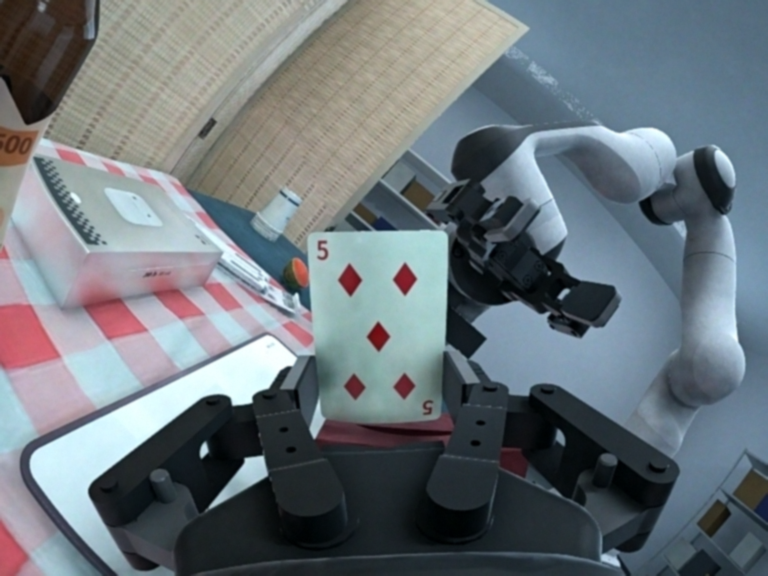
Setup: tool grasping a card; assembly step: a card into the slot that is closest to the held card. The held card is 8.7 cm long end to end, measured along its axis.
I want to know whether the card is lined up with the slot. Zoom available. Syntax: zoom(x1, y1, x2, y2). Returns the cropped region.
zoom(190, 140, 550, 500)
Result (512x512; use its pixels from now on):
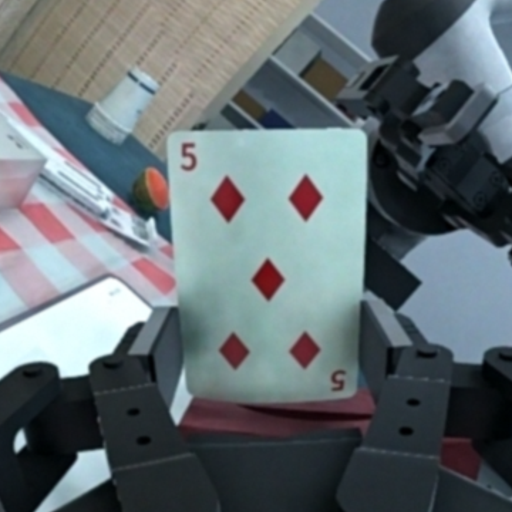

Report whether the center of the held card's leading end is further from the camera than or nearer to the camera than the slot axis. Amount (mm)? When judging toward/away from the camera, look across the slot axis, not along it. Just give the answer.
nearer, 5 mm

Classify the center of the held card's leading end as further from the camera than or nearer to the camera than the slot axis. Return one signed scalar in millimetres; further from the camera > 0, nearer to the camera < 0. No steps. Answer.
-5

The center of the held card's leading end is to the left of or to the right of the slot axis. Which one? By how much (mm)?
left, 19 mm

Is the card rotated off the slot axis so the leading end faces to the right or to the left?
right

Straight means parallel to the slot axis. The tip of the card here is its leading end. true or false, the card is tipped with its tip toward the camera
false

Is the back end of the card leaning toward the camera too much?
Yes

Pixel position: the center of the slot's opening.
(326, 416)

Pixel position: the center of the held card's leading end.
(270, 400)

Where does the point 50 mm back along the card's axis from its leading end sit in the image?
(267, 256)

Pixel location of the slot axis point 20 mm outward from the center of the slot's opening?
(332, 361)

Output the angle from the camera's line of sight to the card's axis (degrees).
55.2°

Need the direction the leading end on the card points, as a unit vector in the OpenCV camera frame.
[0.01, 0.97, 0.23]

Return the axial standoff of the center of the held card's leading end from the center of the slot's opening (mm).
6 mm

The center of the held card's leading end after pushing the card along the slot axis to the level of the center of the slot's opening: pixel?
(269, 416)

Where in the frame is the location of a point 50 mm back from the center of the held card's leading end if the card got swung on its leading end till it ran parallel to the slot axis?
(283, 249)
